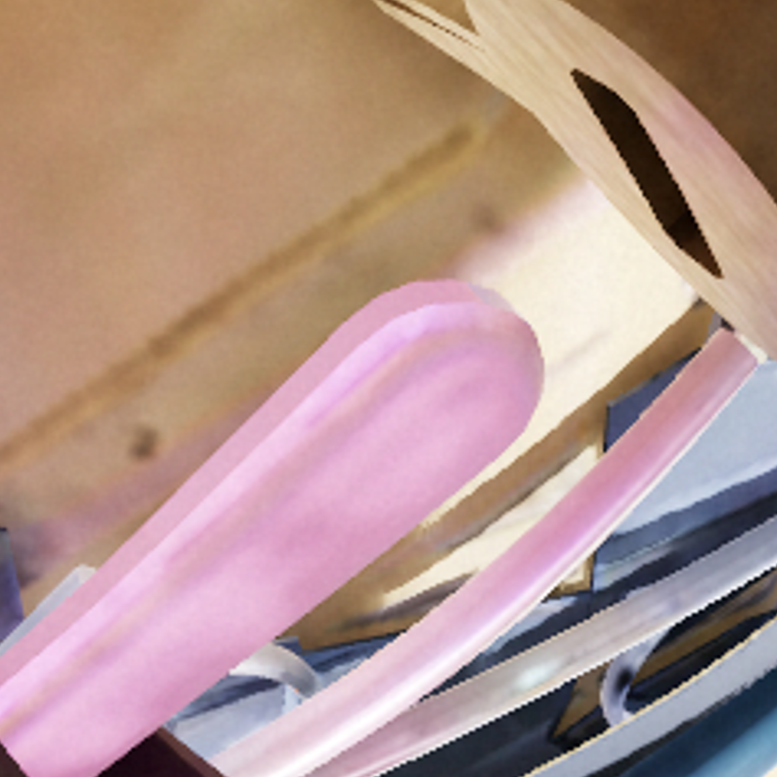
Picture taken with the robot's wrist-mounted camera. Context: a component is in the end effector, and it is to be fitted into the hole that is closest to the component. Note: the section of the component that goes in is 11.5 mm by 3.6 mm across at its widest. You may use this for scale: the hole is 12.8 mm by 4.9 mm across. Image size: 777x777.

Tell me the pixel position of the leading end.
(524,315)

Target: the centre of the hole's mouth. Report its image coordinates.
(654,180)

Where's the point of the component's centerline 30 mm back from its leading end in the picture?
(79,701)

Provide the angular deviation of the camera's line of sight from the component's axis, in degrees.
88°

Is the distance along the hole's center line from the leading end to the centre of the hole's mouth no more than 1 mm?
No

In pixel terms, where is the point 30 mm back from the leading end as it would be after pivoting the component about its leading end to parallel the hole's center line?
(81,707)

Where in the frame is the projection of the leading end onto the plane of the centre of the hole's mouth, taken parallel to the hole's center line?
(649,196)

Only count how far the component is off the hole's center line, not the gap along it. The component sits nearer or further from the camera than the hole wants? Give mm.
Further, 2.9 mm.

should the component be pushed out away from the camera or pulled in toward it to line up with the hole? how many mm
pulled in toward the camera, 2.9 mm
